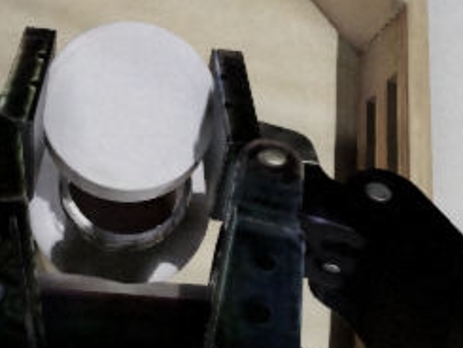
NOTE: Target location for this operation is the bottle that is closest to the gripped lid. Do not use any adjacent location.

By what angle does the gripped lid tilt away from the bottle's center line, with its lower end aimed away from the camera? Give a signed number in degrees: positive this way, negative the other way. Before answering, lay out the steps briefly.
If it were straight, the gripped lid would be seen about 20° from end-on
It's seen about 19° from end-on
Its top leans 20 - 19 = 1° nearer to the camera, so its lower end points further from the camera
Final answer: 1

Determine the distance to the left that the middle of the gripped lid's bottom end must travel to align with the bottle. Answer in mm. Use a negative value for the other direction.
-3.2

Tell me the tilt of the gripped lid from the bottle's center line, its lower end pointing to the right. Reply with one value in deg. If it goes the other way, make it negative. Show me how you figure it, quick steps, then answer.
Lower end at (127, 117)
10 mm back along its center line: (130, 103)
If it were straight, that would be at (130, 102)
The difference has a component of 0.1 px to the left
At about 4.53 px/mm, that's 0.1 / 4.53 = 0.0 mm
Its top leans asin(0.0 / 10) = 0° that way
Final answer: 0

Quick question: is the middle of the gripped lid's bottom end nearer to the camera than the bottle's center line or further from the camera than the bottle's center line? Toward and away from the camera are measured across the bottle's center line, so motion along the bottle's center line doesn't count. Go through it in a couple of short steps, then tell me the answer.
Lower end at (127, 117), bottle at (127, 175)
Gap along the axis ≈ 23.1 mm
Pushed straight on, it lands at (121, 147)
Its miss has a component of 26.3 px further from the camera
Scale that way ≈ 3.6 px/mm
Offset = 26.3 / 3.6 = 7.3 mm
Final answer: Further
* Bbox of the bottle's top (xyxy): [61, 113, 192, 241]
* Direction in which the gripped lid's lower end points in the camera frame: [-0.11, 0.31, 0.94]
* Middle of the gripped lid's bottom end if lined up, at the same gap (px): (134, 149)
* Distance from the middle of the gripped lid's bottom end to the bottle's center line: 8.0 mm
